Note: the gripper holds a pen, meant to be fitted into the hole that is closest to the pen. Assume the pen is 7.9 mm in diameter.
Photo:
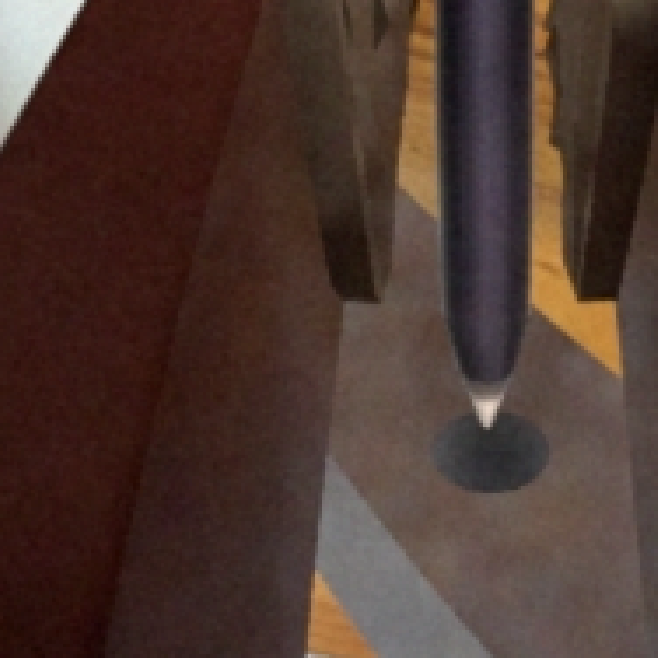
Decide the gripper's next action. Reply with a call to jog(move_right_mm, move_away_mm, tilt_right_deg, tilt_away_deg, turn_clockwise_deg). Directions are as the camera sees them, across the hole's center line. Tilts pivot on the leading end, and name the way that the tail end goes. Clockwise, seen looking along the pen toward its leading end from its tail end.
jog(0.3, 2.8, -1, -1, 0)
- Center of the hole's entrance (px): (491, 451)
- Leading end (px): (487, 424)
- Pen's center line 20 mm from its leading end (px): (486, 277)
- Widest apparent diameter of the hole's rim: 120 px
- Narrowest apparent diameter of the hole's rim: 83 px
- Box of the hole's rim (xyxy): [431, 410, 550, 494]

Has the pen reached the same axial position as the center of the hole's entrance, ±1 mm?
No
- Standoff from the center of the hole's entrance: 7.7 mm
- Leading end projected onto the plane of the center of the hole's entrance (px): (488, 470)
